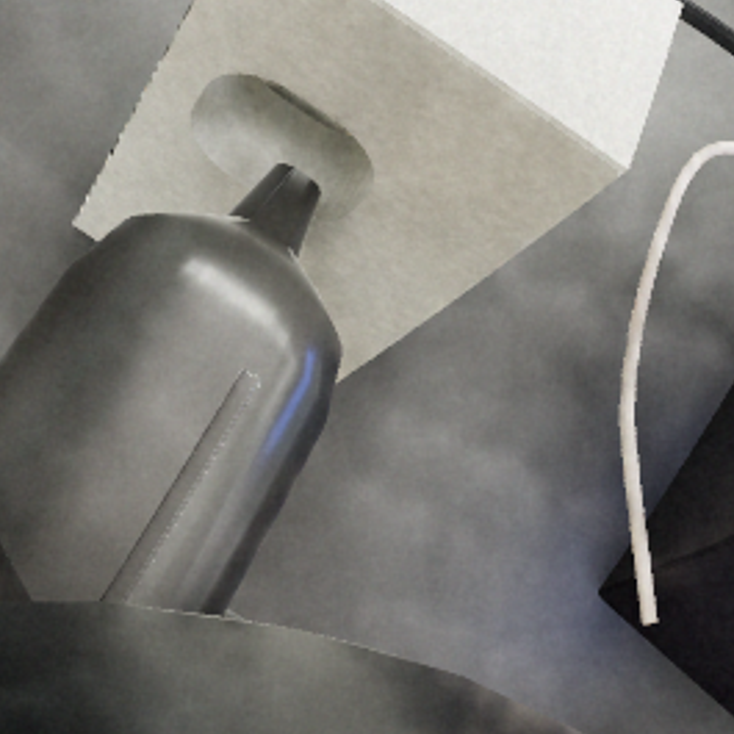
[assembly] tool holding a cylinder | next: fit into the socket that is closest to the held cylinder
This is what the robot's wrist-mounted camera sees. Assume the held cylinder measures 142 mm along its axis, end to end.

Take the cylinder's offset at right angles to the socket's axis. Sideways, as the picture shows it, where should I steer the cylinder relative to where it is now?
Further left
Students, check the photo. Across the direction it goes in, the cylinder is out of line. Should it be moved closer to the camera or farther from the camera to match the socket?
Closer
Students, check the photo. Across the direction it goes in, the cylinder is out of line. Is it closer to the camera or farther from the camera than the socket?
Farther
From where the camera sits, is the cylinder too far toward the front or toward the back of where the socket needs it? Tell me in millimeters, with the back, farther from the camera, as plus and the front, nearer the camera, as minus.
+2 mm
